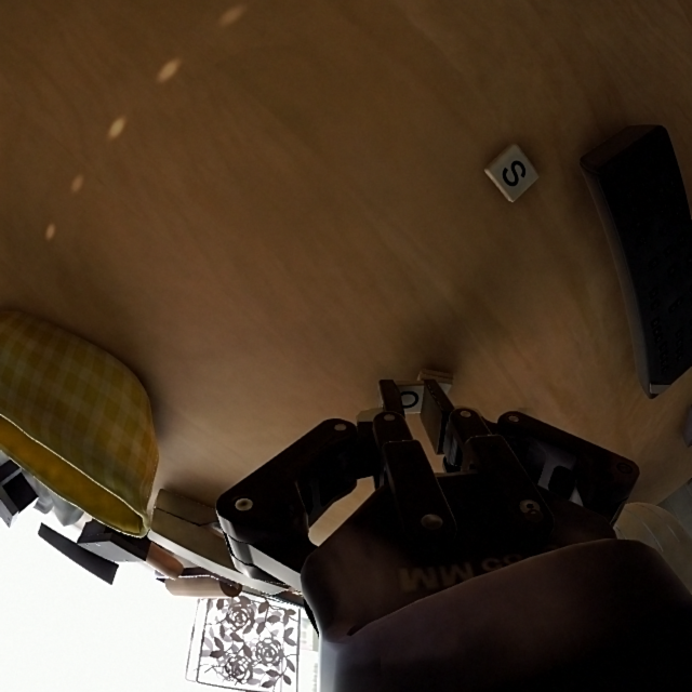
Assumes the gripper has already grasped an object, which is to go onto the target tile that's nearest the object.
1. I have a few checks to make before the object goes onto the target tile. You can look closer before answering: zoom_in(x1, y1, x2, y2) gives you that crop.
zoom_in(340, 310, 490, 460)
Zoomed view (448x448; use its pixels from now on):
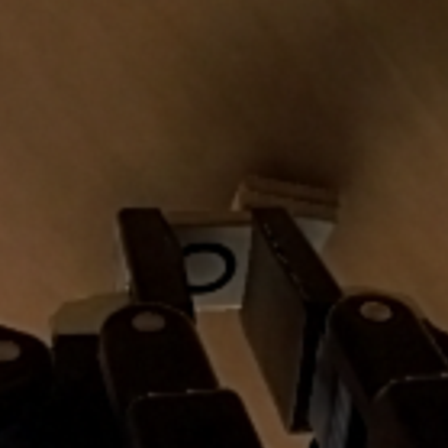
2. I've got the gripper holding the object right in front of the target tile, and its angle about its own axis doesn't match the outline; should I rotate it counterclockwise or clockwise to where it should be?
Rotate it 14° clockwise.
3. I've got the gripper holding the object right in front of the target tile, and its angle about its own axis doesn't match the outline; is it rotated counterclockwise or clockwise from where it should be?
It's rotated 14° counterclockwise from where it should be.
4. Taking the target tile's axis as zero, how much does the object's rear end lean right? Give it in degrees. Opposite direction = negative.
1
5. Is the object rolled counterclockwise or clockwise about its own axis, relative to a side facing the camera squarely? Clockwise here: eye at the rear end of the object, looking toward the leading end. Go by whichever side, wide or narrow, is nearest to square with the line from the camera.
Clockwise
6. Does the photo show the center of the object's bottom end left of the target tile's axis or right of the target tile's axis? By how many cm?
Left, 1.3 cm
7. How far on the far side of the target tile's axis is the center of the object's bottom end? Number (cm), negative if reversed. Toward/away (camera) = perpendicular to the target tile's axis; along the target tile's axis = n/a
-0.7
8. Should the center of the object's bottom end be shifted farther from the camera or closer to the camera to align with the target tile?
Farther
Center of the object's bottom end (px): (197, 253)
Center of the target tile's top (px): (273, 252)
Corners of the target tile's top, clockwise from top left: (244, 201), (342, 220), (299, 298), (204, 283)
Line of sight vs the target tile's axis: 44 deg
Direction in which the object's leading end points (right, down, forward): [-0.02, -0.48, 0.88]
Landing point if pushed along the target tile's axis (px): (195, 243)
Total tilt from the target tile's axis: 4 deg
